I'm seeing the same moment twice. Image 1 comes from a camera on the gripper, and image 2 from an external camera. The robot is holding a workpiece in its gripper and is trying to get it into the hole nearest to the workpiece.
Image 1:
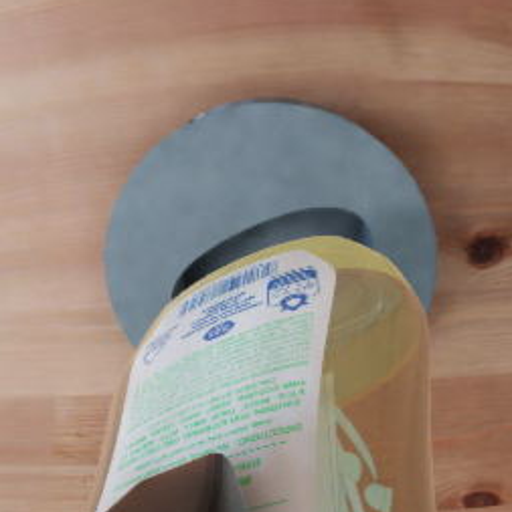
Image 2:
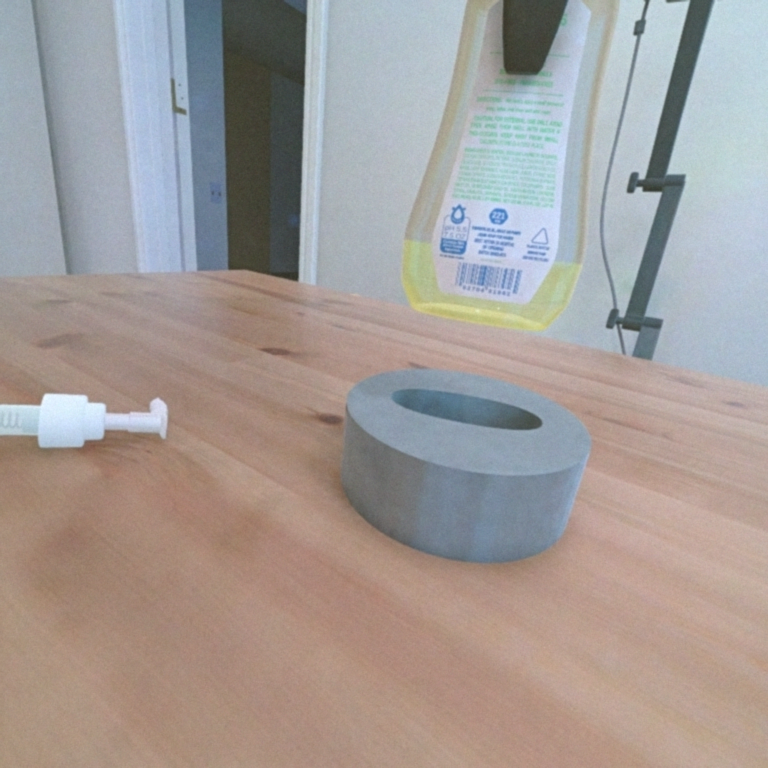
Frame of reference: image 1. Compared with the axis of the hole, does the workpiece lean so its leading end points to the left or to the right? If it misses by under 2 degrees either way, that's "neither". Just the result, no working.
neither
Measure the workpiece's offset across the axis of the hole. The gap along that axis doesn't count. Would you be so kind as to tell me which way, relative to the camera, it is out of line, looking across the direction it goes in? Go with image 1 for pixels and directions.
Toward the camera
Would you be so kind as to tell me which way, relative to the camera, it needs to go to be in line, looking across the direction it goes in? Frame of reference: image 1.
Away from the camera
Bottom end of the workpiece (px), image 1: (266, 314)
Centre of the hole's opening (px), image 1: (270, 275)
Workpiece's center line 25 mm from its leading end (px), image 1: (263, 360)
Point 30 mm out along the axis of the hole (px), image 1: (269, 309)
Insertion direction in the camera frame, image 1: [0.03, -0.49, 0.87]
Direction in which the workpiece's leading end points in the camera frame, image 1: [0.04, -0.50, 0.86]
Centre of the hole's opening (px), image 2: (464, 407)
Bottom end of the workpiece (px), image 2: (477, 316)
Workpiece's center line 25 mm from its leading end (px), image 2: (488, 260)
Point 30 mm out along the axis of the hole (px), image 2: (475, 352)
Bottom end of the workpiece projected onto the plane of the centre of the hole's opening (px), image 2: (459, 411)
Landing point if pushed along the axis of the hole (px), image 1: (268, 257)
